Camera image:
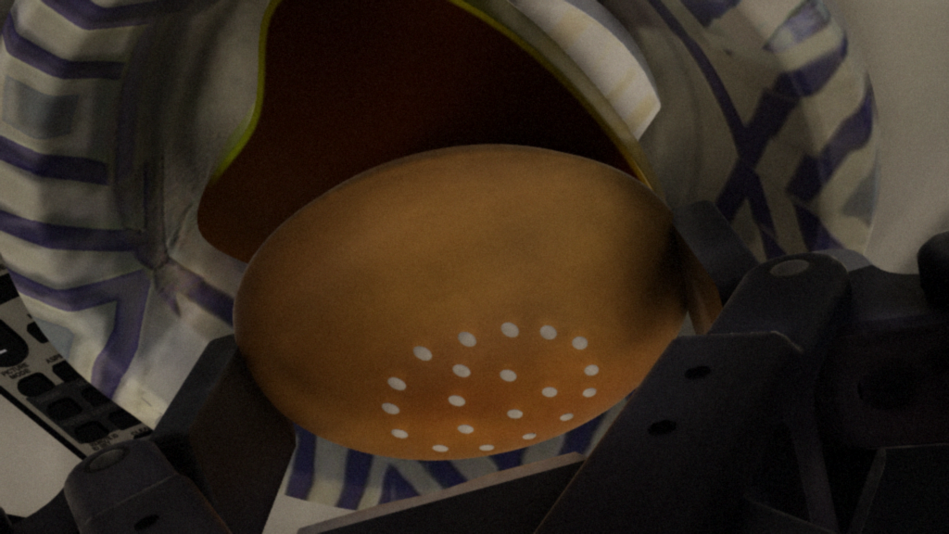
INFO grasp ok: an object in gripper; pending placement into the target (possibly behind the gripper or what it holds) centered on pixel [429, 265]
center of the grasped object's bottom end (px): (463, 289)
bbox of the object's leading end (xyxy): [251, 137, 664, 401]
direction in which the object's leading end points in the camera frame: [-0.16, -0.76, 0.63]
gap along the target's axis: 8.4 mm
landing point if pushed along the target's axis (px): (463, 255)
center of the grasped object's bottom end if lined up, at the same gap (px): (427, 298)
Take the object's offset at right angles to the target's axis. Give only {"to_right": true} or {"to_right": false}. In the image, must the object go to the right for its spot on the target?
{"to_right": false}
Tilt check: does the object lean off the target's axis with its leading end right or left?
left
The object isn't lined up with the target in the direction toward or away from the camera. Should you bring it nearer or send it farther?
Farther
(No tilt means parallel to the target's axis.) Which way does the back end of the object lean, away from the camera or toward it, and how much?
Away from the camera, 9 degrees.
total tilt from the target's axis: 13°
